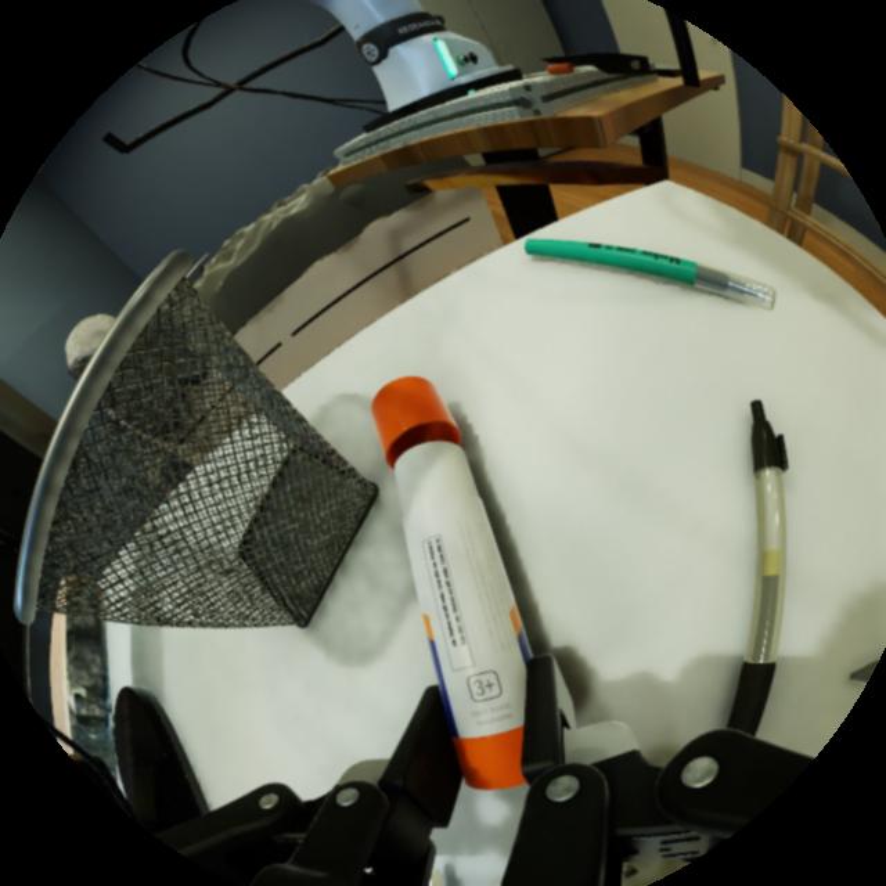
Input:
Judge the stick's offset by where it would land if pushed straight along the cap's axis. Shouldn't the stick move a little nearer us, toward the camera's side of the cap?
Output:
Yes

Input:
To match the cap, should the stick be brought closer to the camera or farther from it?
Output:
Closer

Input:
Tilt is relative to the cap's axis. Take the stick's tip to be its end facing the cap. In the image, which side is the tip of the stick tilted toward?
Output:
Right

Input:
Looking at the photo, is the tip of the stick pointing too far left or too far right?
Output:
It's pointing too far right.
